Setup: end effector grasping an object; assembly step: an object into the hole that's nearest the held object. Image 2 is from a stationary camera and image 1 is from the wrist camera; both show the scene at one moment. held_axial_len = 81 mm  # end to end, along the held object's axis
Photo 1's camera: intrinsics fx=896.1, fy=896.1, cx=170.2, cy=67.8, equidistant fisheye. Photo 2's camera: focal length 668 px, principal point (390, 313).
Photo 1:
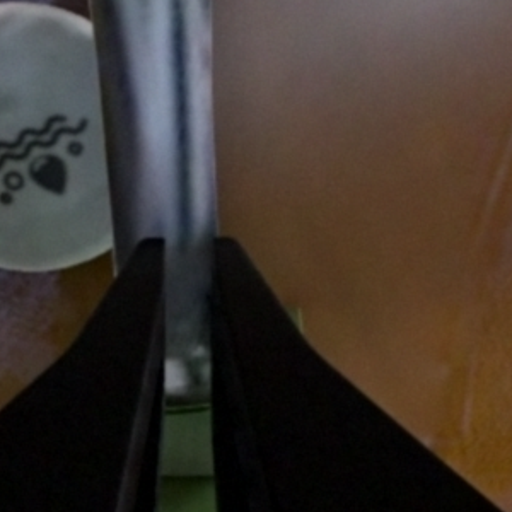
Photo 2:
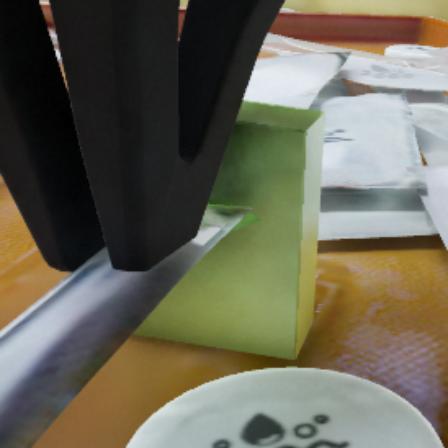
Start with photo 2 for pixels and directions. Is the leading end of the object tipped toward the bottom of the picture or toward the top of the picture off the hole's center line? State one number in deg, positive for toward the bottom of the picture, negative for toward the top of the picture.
0
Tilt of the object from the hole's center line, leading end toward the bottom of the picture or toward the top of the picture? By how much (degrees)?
0 degrees
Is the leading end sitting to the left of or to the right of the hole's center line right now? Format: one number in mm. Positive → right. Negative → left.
-0.3
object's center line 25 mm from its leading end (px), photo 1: (168, 264)
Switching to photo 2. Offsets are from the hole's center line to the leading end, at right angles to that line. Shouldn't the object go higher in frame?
No
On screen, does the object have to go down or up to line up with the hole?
Down
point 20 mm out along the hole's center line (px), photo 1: (167, 289)
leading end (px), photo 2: (203, 203)
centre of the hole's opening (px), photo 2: (207, 215)
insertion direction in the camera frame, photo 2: [0.12, -0.48, 0.87]
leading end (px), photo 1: (178, 411)
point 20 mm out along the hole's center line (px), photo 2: (154, 265)
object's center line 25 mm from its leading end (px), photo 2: (132, 268)
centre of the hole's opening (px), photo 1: (174, 403)
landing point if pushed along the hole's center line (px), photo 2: (203, 202)
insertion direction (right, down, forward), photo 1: [0.05, 0.95, 0.30]
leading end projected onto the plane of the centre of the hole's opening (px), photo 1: (178, 412)
